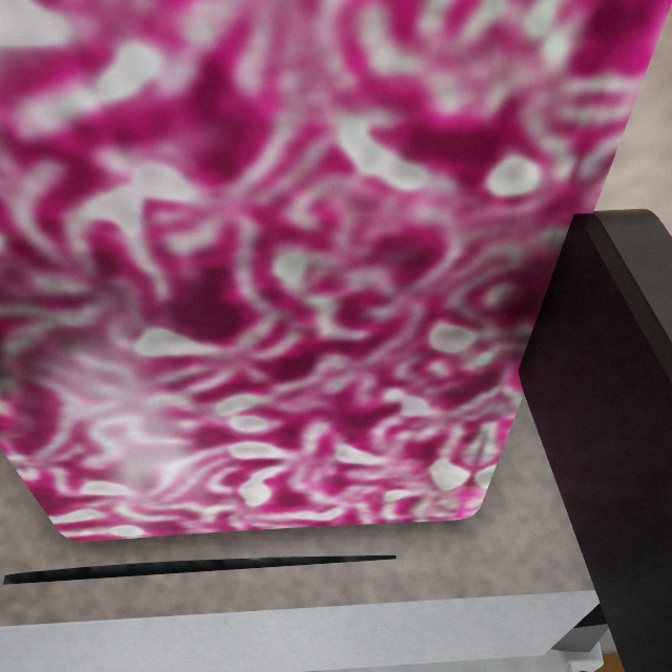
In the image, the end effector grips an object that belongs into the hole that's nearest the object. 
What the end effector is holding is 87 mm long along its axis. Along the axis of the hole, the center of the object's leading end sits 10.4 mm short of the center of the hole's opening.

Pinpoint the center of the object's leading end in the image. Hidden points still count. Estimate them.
(275, 529)
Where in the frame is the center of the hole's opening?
(204, 565)
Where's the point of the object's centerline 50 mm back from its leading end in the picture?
(248, 276)
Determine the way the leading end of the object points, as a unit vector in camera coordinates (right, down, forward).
[-0.02, 0.66, 0.75]
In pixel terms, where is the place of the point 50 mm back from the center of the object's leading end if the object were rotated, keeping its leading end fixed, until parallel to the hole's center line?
(261, 294)
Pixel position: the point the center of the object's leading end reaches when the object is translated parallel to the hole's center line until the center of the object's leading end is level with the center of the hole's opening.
(276, 556)
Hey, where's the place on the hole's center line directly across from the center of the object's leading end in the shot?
(197, 538)
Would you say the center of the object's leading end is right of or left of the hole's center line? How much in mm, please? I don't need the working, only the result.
right, 11 mm
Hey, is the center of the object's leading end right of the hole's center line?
yes
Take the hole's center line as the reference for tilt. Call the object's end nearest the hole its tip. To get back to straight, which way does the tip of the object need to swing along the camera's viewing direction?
Away from the camera
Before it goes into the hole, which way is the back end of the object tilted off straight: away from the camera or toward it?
The back end is tilted 3° away from the camera.
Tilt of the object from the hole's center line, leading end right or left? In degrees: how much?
right, 1°
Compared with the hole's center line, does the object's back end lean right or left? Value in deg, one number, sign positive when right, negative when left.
-1
